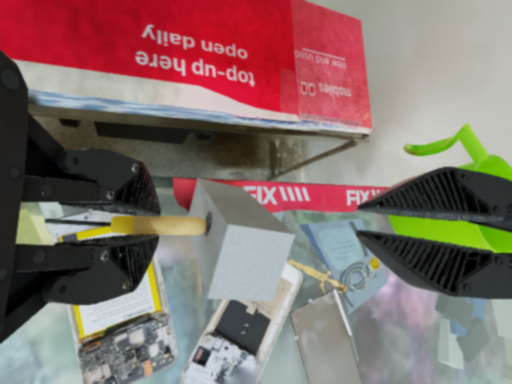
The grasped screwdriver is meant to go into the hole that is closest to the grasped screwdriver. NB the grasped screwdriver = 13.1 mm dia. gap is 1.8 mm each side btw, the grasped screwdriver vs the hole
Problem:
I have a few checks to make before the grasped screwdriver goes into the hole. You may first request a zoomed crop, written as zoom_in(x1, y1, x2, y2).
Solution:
zoom_in(150, 180, 250, 280)
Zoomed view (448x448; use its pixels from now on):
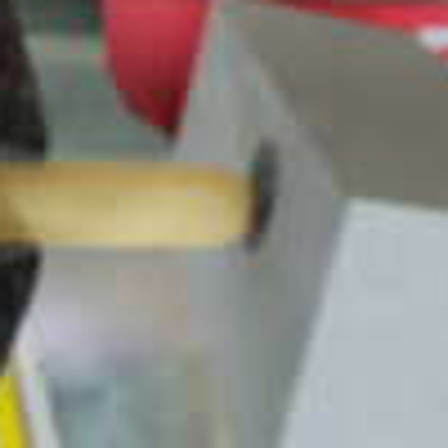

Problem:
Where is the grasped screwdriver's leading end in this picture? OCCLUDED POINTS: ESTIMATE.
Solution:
(242, 206)

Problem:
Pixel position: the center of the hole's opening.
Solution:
(259, 195)

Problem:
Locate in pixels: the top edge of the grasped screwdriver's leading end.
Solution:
(244, 173)

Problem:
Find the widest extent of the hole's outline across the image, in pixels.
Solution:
99

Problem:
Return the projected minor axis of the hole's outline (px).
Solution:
26

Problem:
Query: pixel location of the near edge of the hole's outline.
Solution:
(273, 196)

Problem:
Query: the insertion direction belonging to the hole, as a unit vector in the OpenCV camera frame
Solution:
[0.90, 0.19, 0.40]

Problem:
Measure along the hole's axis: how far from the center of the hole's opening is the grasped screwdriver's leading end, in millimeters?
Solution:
3.0 mm

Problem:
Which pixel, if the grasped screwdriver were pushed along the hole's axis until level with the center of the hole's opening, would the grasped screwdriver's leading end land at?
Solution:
(260, 209)

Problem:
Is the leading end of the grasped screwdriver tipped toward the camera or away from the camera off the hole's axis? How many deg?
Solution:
3° away

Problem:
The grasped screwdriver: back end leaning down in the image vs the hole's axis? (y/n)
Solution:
yes

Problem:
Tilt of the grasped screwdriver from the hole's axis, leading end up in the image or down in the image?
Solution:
up

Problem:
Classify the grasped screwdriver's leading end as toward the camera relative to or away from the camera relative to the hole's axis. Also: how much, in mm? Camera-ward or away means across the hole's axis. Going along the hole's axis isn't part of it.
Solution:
Hard to tell from this view: probably between 12.0 mm toward and 1.0 mm away. I'd look again from closer, or from another side.
